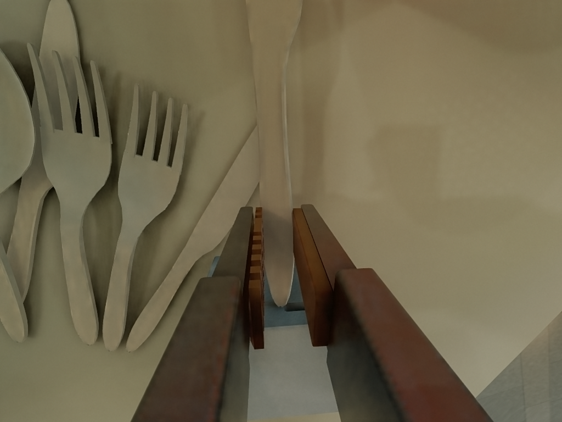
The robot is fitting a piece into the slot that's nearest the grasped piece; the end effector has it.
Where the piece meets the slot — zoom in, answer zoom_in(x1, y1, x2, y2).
zoom_in(230, 220, 350, 340)
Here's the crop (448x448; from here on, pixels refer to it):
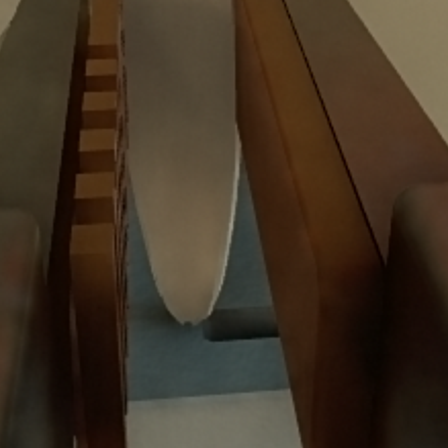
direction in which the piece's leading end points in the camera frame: [0.04, 0.94, 0.34]

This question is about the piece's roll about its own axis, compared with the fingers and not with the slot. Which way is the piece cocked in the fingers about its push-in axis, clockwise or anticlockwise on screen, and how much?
clockwise, 19°

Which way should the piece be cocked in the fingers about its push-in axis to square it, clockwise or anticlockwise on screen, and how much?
anticlockwise, 19°
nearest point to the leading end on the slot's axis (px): (264, 317)

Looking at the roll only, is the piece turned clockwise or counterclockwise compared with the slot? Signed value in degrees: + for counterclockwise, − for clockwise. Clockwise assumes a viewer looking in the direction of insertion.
-19
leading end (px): (191, 315)
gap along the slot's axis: 0.6 mm
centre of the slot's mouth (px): (264, 321)

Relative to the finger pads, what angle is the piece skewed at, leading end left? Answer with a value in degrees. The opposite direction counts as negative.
-1

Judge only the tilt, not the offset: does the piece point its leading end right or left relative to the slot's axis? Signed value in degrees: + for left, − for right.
-1
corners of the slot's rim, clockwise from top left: (200, 310), (320, 302), (330, 333), (204, 342)
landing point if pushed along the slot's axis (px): (191, 320)
